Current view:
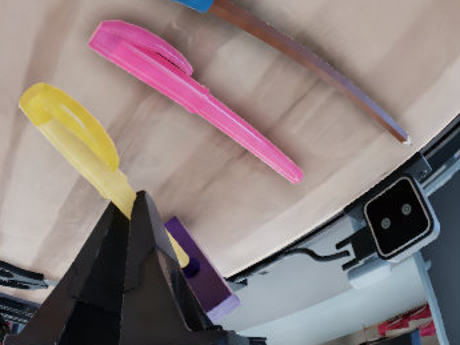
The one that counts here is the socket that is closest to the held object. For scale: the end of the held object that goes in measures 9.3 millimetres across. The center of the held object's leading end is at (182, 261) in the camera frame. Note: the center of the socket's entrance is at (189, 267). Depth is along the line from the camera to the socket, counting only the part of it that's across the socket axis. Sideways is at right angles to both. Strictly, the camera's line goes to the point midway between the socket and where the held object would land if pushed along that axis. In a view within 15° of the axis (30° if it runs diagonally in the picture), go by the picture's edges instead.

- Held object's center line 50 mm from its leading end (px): (148, 223)
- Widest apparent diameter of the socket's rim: 23 px
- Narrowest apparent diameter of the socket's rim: 19 px
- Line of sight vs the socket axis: 32 degrees
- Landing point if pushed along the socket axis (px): (186, 265)
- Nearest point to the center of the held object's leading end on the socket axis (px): (185, 264)
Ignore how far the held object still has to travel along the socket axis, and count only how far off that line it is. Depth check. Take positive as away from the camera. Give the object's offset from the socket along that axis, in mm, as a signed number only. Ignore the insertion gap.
+2.9
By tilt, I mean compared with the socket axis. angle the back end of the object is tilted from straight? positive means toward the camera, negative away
+5°
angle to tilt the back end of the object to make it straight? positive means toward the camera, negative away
-5°
